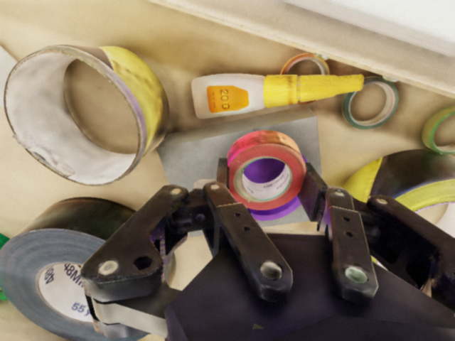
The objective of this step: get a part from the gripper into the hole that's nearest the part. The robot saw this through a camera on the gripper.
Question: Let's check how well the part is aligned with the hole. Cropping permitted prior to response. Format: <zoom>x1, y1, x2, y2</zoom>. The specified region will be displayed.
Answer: <zoom>160, 20, 380, 240</zoom>
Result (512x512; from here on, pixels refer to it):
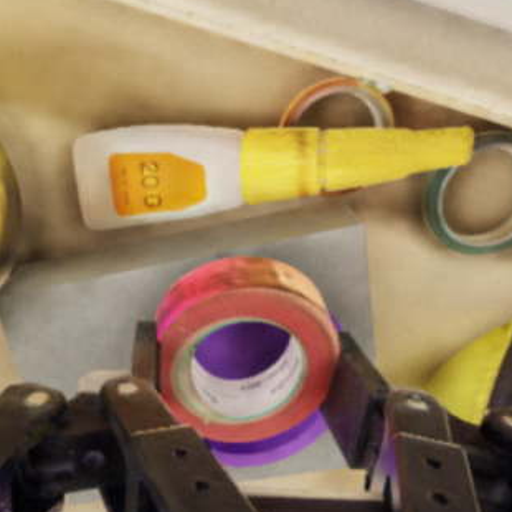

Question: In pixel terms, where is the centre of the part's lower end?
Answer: (238, 336)

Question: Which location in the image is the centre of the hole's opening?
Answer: (244, 380)

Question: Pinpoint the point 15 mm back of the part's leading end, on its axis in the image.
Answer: (244, 367)

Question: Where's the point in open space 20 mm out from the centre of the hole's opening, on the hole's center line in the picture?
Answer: (248, 415)

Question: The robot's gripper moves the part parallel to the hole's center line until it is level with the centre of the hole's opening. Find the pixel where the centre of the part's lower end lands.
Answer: (237, 328)

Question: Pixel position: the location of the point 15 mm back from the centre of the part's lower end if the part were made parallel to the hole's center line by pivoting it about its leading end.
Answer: (241, 360)

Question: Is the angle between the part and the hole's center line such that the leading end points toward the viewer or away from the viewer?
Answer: Toward

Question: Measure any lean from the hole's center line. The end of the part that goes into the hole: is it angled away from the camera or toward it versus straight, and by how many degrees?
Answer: Toward the camera, 9°

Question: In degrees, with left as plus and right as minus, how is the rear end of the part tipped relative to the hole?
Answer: -2°

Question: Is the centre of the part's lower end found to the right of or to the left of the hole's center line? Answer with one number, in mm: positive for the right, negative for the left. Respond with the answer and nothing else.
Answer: 0

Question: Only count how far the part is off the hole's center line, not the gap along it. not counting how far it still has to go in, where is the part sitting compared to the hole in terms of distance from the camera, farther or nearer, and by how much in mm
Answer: nearer, 18 mm

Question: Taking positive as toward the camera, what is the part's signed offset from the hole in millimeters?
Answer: +18 mm

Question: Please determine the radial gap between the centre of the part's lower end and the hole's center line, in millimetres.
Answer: 18 mm
